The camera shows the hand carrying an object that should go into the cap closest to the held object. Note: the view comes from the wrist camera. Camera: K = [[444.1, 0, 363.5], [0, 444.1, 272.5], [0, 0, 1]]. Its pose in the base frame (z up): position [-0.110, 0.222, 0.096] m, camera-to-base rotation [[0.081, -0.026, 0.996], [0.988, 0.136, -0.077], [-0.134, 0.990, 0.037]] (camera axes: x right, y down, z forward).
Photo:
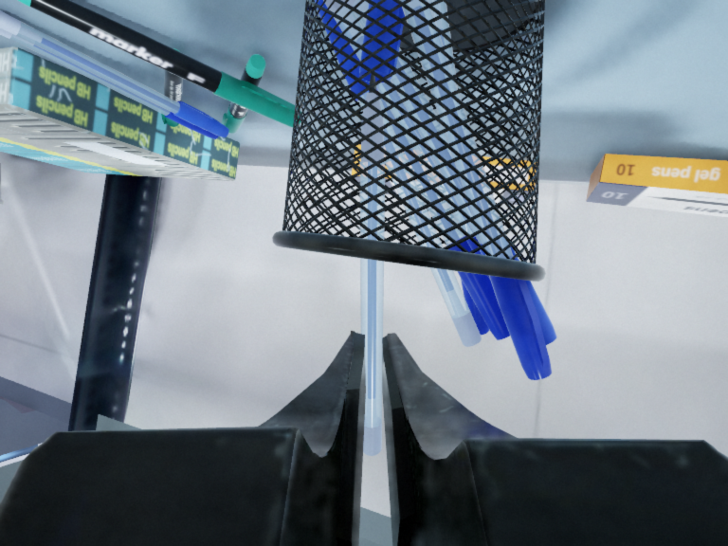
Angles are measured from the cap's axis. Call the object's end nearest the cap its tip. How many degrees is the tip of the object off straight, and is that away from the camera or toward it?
14.4°, toward the camera

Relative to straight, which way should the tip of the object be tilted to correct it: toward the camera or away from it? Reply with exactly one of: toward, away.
away

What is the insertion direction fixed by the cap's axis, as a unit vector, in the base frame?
[0.00, 0.00, -1.00]

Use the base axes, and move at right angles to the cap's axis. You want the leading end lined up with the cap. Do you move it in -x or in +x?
+x

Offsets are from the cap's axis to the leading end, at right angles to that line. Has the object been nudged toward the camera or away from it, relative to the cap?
Toward it

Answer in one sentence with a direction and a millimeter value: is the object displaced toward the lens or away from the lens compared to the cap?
It is displaced 9 mm toward the lens.

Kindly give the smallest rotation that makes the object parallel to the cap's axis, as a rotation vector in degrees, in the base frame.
[6, -15, 0]

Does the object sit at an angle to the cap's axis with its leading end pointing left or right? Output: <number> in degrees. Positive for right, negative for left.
-8.0

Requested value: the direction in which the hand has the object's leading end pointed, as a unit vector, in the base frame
[-0.26, -0.11, -0.96]
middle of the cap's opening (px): x=374, y=77
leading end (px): x=372, y=70
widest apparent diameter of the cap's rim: 25 px
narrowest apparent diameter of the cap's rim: 10 px
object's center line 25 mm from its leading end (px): x=372, y=161
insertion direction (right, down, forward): [0.13, -0.99, -0.04]
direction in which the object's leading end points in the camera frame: [0.00, -0.96, -0.29]
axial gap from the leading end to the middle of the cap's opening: 2 mm
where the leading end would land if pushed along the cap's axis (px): x=373, y=64
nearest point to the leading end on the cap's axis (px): x=373, y=83
